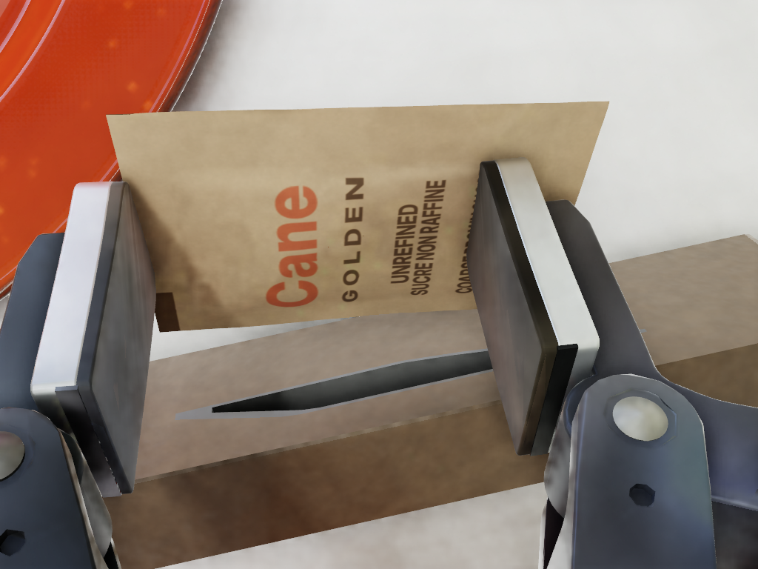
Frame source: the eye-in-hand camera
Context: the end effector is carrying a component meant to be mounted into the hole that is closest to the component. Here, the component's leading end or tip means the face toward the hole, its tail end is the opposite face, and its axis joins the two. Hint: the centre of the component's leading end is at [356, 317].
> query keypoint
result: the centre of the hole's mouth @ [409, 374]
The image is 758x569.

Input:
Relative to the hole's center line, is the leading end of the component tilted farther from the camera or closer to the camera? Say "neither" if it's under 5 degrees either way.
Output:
Farther

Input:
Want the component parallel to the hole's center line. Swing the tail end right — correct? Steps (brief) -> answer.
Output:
Leading end at [356, 317]
30 mm back along its center line: [363, 181]
If it were straight, that would be at [320, 145]
The difference has a component of 35.9 px right
At about 6.96 px/mm, that's 35.9 / 6.96 = 5.2 mm
Its tail end leans asin(5.2 / 30) = 10° that way, so its leading end points left
Final answer: No

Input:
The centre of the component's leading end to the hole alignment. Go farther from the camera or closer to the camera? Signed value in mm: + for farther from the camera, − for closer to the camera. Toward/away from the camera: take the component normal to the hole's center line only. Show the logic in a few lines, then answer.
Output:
Leading end at [356, 317], hole at [409, 374]
Gap along the axis ≈ 12.4 mm
Pushed straight in, it lands at [369, 377]
Its miss has a component of 4.1 px farther from the camera
Scale that way ≈ 3.29 px/mm
Offset = 4.1 / 3.29 = 1.2 mm
Final answer: -1.2

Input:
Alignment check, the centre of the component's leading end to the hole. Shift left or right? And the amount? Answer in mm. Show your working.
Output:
Leading end at [356, 317], hole at [409, 374]
Gap along the axis ≈ 12.4 mm
Pushed straight in, it lands at [369, 377]
Its miss has a component of 40.2 px left
Scale that way ≈ 5.78 px/mm
Offset = 40.2 / 5.78 = 7.0 mm
Final answer: 7.0 mm right
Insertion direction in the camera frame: [0.17, 0.87, 0.47]
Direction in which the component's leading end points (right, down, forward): [-0.05, 0.66, 0.75]
